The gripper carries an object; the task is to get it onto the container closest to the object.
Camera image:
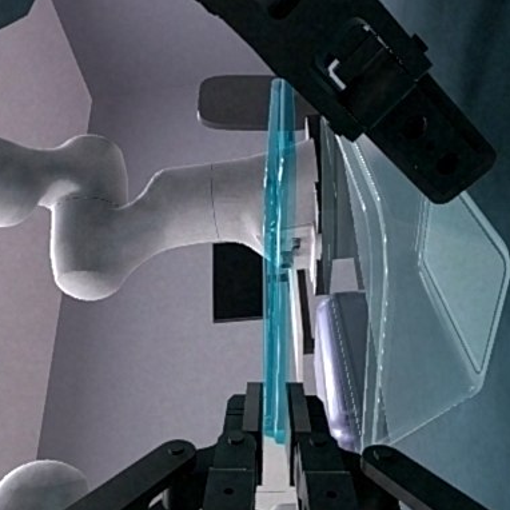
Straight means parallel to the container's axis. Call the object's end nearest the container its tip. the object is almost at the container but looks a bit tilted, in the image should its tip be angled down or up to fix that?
its tip should be angled up.

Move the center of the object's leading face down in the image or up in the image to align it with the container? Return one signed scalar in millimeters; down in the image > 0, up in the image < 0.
9.3

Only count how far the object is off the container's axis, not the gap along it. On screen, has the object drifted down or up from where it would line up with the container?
Up

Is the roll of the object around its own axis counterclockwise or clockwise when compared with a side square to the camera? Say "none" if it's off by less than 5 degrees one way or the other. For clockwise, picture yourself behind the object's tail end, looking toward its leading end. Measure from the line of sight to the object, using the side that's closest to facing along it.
Clockwise

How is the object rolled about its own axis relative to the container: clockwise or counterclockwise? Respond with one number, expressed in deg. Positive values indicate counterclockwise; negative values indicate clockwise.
1

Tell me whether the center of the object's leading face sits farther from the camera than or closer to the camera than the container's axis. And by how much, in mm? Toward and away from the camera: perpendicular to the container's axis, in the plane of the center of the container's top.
Hard to tell from this view: somewhere between 21.0 mm closer and 0.0 mm. A closer look or another angle would help.
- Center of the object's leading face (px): (288, 252)
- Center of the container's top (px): (339, 269)
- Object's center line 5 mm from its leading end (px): (277, 252)
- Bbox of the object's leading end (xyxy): [285, 60, 297, 478]
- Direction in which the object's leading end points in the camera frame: [0.99, 0.02, -0.14]
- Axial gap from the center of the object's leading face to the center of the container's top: 21.3 mm
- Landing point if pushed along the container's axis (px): (339, 247)
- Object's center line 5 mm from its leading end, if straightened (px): (277, 253)
